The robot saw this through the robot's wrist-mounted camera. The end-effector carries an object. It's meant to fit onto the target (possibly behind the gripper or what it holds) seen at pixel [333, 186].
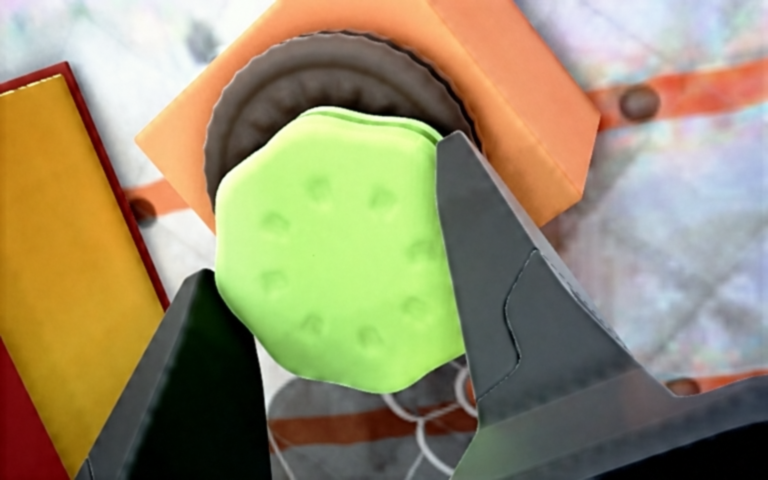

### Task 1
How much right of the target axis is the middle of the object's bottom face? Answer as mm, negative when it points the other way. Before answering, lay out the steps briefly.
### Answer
Leading end at (362, 243), target at (333, 186)
Gap along the axis ≈ 2.3 mm
Pushed straight on, it lands at (366, 238)
Its miss has a component of 32.1 px right
Scale that way ≈ 5.88 px/mm
Offset = 32.1 / 5.88 = 5.5 mm
=> 5.5

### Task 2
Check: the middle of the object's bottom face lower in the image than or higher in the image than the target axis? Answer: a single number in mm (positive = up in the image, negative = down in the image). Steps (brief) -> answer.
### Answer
Leading end at (362, 243), target at (333, 186)
Gap along the axis ≈ 2.3 mm
Pushed straight on, it lands at (366, 238)
Its miss has a component of 48.9 px down in the image
Scale that way ≈ 5.75 px/mm
Offset = 48.9 / 5.75 = 8.5 mm
=> -8.5

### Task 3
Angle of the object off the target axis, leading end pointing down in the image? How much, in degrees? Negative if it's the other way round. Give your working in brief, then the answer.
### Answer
Leading end at (362, 243)
10 mm back along its center line: (344, 268)
If it were straight, that would be at (343, 267)
The difference has a component of 0.5 px down in the image
At about 6.02 px/mm, that's 0.5 / 6.02 = 0.1 mm
Its tail end leans asin(0.1 / 10) = 1° that way, so its leading end points up in the image
=> -1

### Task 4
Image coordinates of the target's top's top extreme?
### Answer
(330, 40)
